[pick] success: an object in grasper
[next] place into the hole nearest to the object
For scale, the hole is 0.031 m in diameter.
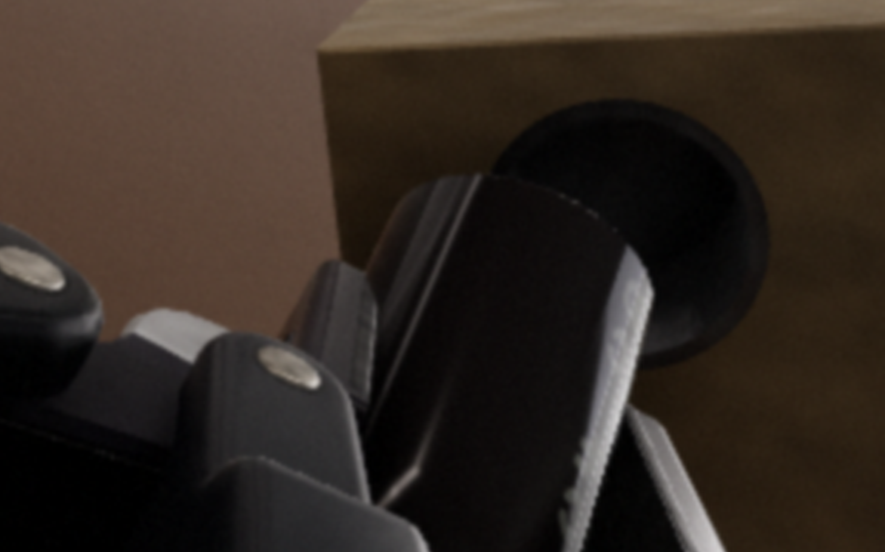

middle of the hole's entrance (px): x=619, y=238
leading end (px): x=519, y=264
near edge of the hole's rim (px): x=643, y=119
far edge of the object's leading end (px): x=516, y=342
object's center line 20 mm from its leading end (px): x=461, y=419
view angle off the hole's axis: 23°
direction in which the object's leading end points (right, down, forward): [0.34, -0.63, 0.70]
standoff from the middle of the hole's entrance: 15.0 mm
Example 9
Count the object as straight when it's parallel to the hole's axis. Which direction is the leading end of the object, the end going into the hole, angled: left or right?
right
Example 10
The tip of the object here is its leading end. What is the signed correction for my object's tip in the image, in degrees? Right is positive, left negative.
-7°
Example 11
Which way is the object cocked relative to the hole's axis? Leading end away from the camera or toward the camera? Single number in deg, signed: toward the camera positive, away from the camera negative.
28
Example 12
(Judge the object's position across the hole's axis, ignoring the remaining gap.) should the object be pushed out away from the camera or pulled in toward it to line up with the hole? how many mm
pushed out away from the camera, 1.1 mm
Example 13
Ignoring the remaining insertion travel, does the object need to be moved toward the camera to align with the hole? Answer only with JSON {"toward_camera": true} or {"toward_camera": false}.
{"toward_camera": false}
